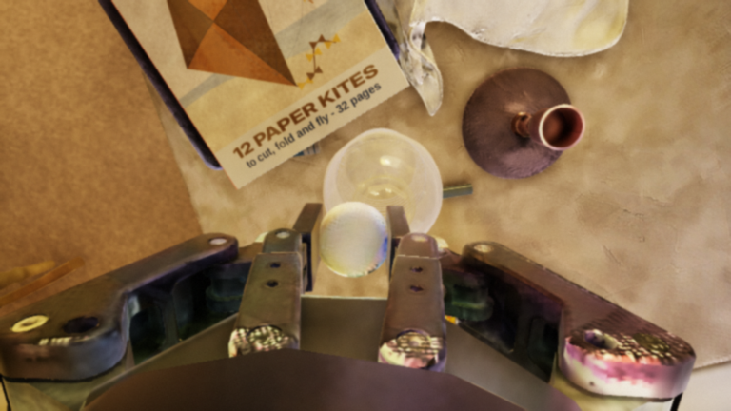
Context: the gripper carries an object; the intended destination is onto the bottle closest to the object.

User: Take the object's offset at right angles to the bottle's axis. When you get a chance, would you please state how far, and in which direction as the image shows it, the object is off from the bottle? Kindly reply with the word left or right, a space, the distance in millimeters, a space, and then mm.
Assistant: left 12.4 mm
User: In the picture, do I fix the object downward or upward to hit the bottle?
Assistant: Fix it upward in the picture.
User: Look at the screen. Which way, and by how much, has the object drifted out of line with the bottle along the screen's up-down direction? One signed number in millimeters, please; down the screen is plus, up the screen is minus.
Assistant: +7.4 mm
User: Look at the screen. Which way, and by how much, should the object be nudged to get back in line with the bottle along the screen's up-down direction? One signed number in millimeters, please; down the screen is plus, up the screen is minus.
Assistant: -7.4 mm
